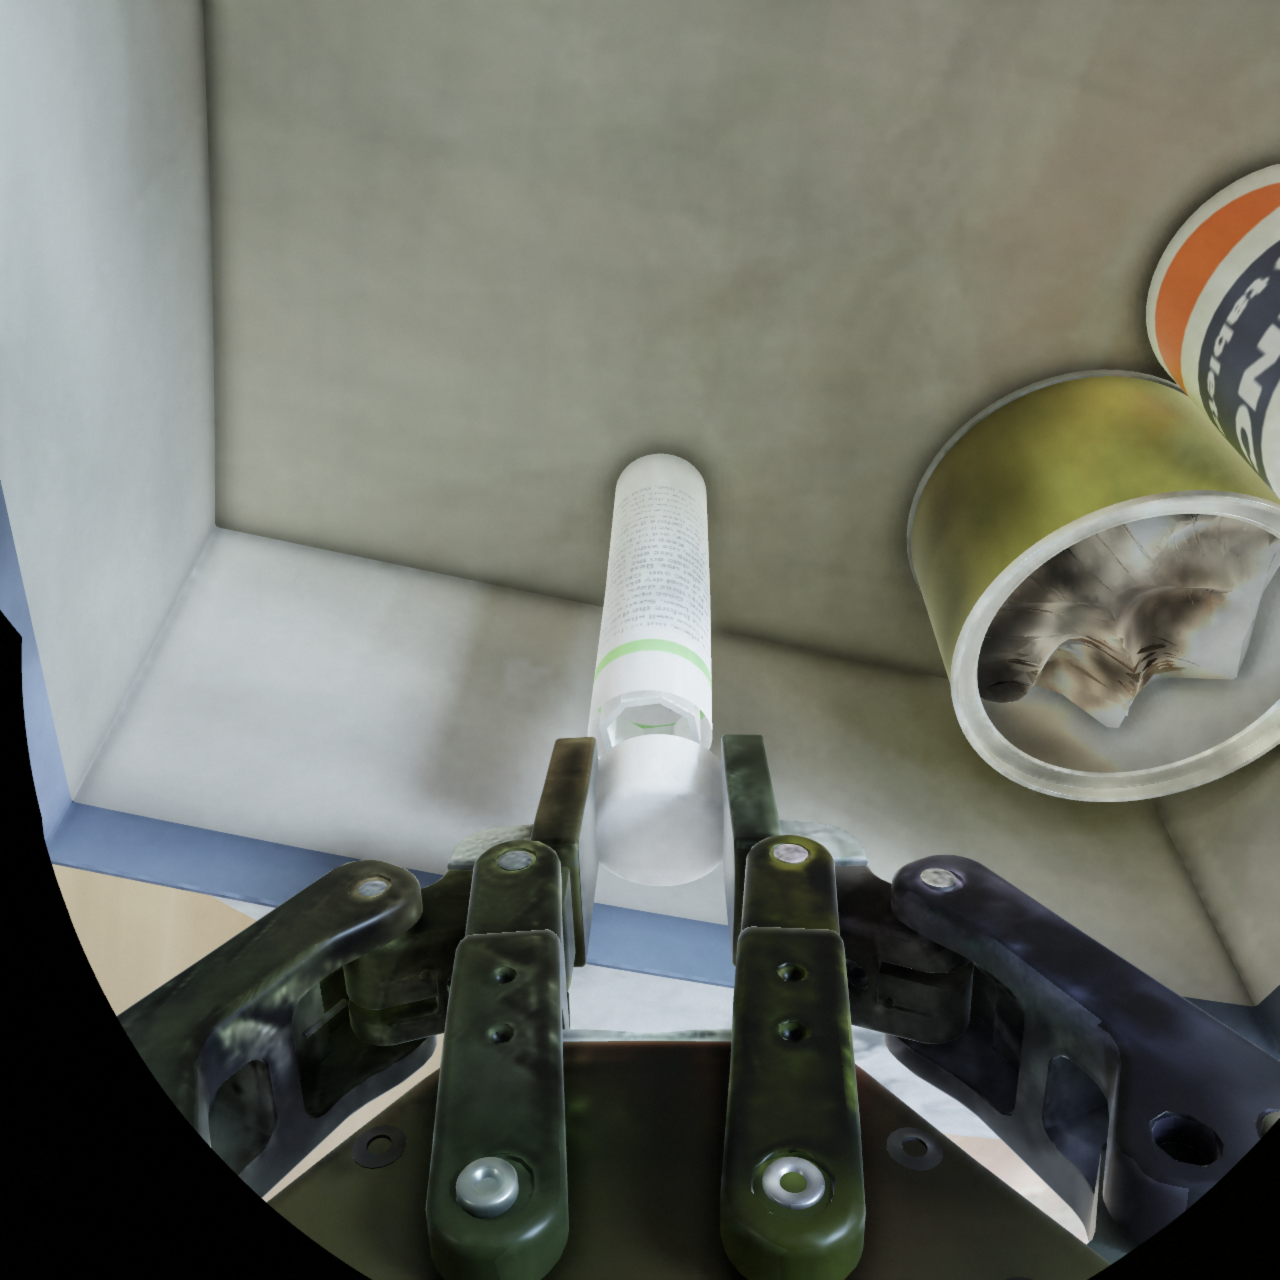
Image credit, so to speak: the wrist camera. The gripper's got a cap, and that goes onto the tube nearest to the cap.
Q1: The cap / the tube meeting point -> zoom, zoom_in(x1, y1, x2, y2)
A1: zoom_in(590, 600, 880, 890)
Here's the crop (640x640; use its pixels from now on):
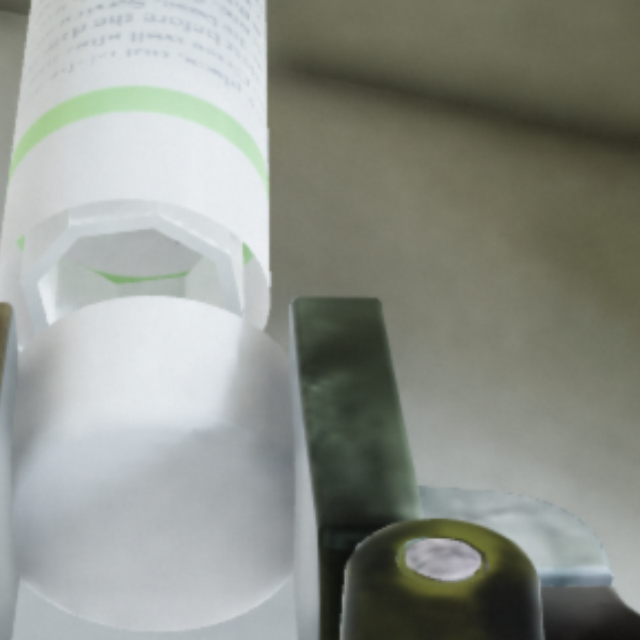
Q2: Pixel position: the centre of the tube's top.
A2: (132, 300)
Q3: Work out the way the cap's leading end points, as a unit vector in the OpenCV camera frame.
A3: [0.04, -0.53, 0.85]
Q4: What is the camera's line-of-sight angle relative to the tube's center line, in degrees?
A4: 42 deg
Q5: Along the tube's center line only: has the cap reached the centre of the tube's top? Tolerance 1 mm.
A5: no
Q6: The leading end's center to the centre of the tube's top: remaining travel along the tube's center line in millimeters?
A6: 15 mm
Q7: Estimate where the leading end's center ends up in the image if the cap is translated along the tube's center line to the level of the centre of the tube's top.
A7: (158, 285)
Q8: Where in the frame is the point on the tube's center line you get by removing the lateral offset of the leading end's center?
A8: (127, 426)
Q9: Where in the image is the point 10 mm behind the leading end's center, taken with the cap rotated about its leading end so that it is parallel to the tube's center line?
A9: (154, 502)
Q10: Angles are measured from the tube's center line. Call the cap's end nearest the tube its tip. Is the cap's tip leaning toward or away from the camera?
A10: It's leaning away from the camera.
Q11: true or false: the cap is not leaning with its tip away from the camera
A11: false
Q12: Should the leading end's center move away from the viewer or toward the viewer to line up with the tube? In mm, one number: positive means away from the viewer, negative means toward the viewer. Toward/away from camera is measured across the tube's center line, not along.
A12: 2
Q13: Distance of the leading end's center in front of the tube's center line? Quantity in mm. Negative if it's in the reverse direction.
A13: 2
